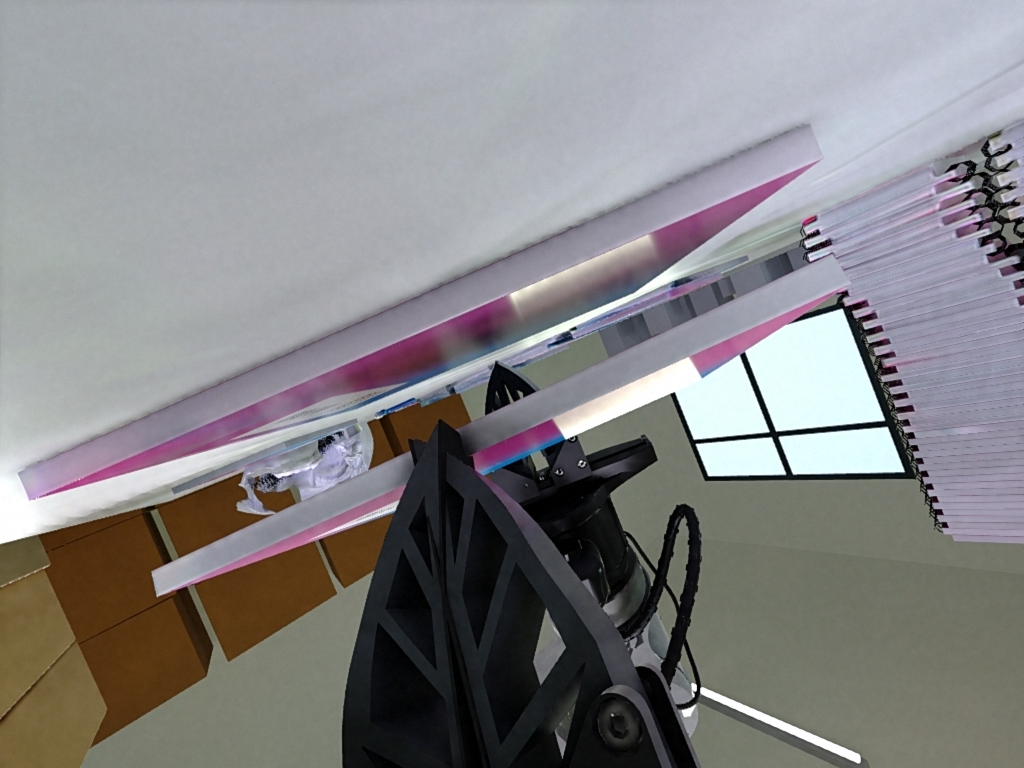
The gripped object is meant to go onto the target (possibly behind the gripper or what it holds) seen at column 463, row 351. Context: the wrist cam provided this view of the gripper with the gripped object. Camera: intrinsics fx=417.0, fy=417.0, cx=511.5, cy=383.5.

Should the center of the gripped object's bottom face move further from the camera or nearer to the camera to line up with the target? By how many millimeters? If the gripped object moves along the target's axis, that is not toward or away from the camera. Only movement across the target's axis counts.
Unclear from this view: probably between 18.0 mm nearer and 3.0 mm further. I'd look again from closer, or from another side.
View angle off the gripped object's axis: 84.9 degrees
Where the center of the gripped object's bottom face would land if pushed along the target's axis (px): [477, 346]
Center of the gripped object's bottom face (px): [514, 435]
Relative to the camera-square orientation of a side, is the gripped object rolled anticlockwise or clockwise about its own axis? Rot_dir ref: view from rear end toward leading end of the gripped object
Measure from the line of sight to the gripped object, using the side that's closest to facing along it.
Anticlockwise
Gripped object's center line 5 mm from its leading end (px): [519, 446]
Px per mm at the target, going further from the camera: 0.2
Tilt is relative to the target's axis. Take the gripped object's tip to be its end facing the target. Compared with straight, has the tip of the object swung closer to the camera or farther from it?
farther
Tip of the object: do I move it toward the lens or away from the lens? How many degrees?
Toward the lens, 13.6°
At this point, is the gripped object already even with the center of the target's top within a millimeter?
No
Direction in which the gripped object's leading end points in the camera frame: [-0.39, -0.90, 0.20]
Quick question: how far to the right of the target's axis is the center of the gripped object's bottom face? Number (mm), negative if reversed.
6.6
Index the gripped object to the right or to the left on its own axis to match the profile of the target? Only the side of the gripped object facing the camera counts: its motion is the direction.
Right
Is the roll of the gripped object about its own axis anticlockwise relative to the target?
Yes
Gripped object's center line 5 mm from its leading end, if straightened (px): [518, 446]
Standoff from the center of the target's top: 42.8 mm
